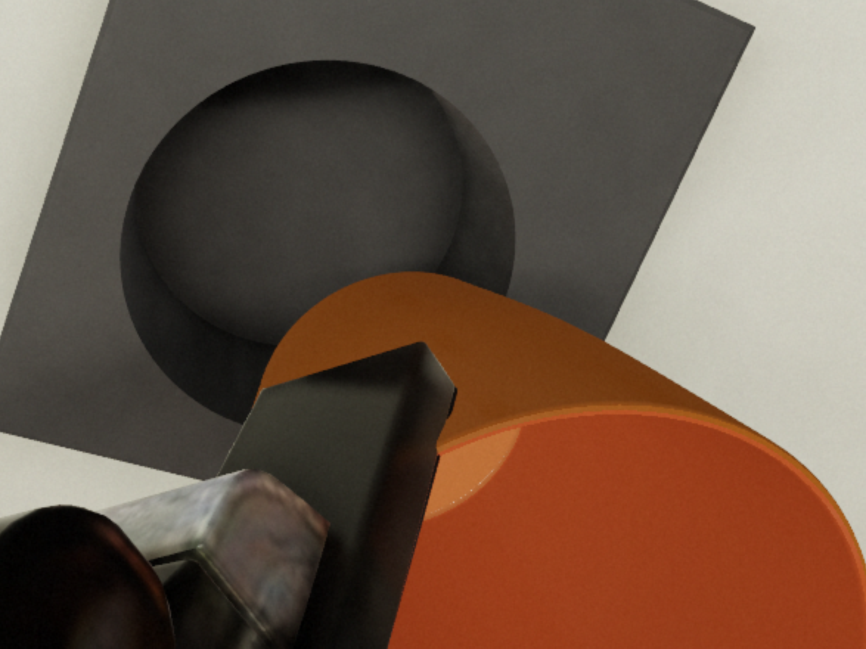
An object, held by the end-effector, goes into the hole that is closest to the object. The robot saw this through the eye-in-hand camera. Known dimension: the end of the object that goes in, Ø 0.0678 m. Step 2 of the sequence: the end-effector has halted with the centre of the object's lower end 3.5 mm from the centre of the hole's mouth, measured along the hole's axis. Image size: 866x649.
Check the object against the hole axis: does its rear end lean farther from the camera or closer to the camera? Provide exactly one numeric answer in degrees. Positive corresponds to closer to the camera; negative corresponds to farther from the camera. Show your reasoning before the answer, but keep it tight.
If it were straight, the object would be seen about 30° from end-on
It's seen about 30° from end-on
Its rear end leans 30 - 30 = 0°
Final answer: 0

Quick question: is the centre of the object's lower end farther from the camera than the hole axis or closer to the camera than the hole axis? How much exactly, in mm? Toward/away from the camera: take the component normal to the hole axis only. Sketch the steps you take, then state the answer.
Leading end at (397, 403), hole at (325, 259)
Gap along the axis ≈ 3.5 mm
Pushed straight in, it lands at (394, 394)
Its miss has a component of 150.5 px farther from the camera
Scale that way ≈ 5.03 px/mm
Offset = 150.5 / 5.03 = 29.9 mm
Final answer: farther, 29.9 mm

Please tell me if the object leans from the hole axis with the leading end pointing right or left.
left
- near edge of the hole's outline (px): (256, 71)
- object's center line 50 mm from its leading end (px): (477, 570)
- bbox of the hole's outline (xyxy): [120, 61, 515, 435]
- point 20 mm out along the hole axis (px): (340, 303)
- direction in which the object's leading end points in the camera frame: [-0.22, -0.28, 0.93]
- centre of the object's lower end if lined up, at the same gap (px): (327, 266)
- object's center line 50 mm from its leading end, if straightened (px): (465, 581)
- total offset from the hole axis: 30.1 mm
